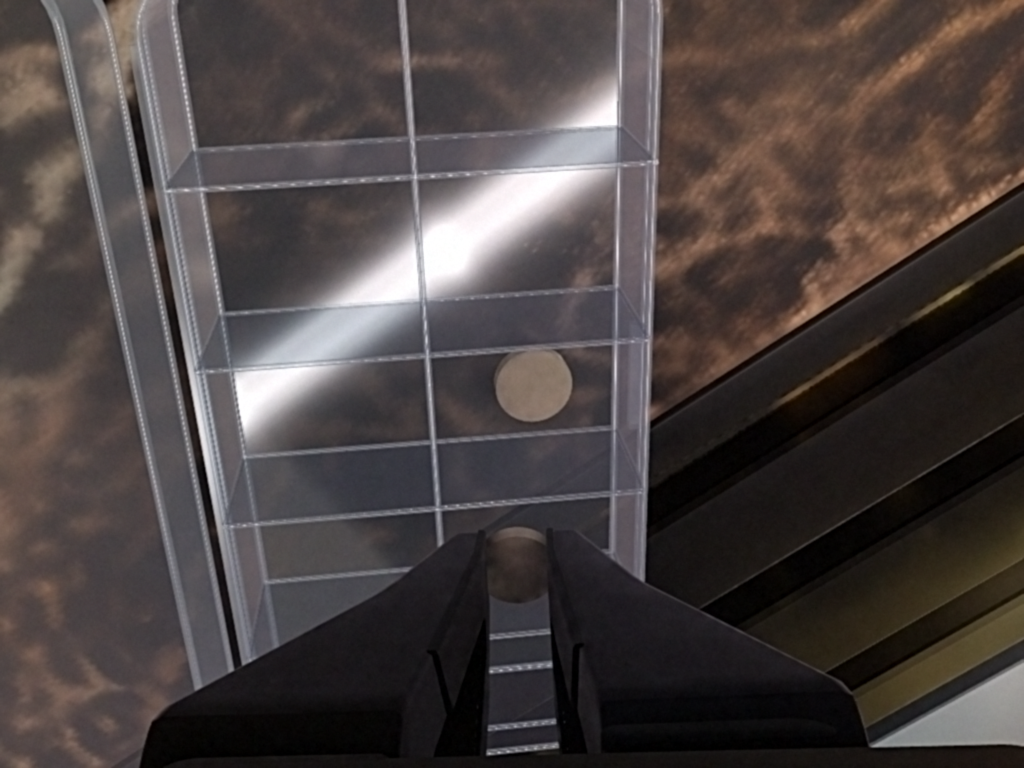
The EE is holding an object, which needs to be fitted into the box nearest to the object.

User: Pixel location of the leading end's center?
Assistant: (517, 555)
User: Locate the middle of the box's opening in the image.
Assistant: (543, 567)
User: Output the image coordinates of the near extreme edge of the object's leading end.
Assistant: (509, 522)
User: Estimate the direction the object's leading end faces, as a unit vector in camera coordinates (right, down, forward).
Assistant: [-0.01, -0.44, 0.90]
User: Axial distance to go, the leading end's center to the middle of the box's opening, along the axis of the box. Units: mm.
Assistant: 1 mm
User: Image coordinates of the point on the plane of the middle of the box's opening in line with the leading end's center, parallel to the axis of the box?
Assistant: (516, 551)
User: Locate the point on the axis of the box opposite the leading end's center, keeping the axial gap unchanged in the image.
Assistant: (545, 572)
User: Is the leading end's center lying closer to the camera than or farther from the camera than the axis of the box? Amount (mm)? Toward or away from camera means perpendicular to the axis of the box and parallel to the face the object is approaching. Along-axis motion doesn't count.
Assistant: Closer, 4 mm
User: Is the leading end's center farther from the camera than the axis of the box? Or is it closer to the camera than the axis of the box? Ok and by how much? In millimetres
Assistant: Closer, 4 mm
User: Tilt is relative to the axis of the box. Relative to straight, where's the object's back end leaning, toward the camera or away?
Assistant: It's leaning toward the camera.
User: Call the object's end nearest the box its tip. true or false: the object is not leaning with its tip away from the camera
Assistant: false
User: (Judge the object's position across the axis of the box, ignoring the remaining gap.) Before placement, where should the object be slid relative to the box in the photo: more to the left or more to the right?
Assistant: It should be slid more to the right.
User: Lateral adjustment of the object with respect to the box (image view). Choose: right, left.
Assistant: Right
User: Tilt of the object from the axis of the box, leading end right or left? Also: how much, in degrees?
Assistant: Right, 6°
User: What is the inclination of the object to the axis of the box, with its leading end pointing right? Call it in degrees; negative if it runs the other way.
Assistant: 6
